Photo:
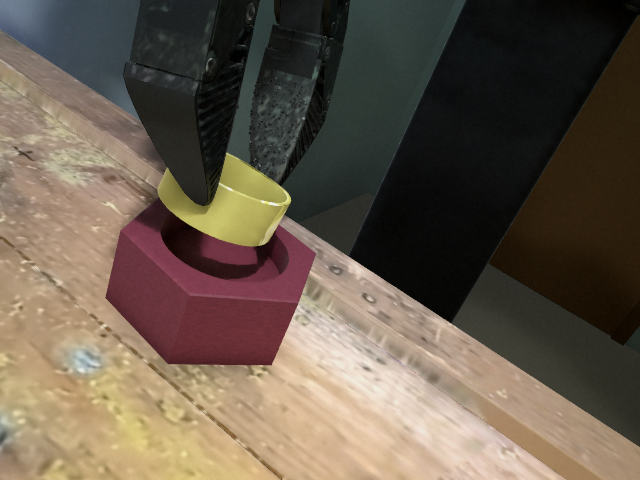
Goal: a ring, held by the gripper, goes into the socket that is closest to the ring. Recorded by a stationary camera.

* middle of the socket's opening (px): (227, 241)
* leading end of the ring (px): (215, 213)
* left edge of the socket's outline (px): (162, 221)
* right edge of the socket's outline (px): (289, 261)
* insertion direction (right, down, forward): [-0.35, 0.82, 0.45]
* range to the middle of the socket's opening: 24.2 cm
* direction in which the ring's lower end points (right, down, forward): [-0.49, 0.82, 0.30]

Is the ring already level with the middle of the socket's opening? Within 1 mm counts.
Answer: no
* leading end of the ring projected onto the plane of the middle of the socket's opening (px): (209, 233)

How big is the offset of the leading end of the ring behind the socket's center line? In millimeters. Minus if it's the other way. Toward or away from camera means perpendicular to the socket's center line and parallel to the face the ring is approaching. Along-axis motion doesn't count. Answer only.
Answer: 2.5

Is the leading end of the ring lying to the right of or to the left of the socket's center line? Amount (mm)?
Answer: left, 8.4 mm

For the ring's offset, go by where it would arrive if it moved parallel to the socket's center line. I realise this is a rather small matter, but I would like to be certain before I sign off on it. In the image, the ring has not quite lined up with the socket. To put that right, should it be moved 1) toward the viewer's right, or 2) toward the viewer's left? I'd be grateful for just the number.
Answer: 1

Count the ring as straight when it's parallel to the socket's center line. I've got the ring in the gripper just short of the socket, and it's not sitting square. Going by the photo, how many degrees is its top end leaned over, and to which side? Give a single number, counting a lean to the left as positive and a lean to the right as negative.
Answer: -9°

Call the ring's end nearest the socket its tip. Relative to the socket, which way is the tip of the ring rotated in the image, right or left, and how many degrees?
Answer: Left, 9 degrees

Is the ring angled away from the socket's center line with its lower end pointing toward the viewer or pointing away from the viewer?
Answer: toward
